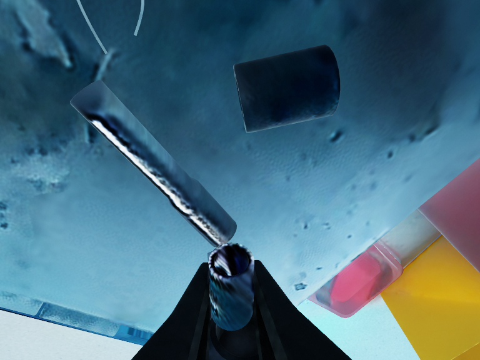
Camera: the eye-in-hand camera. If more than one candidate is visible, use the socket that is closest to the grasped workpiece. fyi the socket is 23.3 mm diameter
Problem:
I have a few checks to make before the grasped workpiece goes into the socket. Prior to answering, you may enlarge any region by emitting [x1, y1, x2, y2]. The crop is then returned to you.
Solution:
[140, 160, 340, 360]
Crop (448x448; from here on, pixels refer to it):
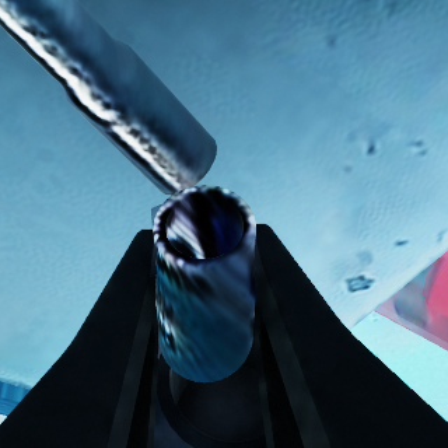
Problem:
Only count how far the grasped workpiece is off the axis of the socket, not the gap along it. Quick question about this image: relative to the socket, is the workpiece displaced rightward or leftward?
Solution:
It's displaced leftward.
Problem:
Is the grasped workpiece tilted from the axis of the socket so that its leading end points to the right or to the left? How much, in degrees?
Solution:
0 deg
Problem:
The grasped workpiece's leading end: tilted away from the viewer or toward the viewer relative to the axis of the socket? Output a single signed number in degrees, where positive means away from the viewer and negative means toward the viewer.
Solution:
4
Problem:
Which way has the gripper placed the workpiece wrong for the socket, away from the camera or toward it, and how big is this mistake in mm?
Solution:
Away from the camera, 5.7 mm.
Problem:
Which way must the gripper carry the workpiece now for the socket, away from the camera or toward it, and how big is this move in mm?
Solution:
Toward the camera, 5.7 mm.
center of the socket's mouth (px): (232, 372)
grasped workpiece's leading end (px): (205, 333)
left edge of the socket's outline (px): (169, 372)
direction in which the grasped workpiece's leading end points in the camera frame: [-0.01, 0.83, 0.56]
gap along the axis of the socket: 3.0 mm
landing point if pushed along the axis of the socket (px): (206, 343)
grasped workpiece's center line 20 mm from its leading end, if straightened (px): (205, 263)
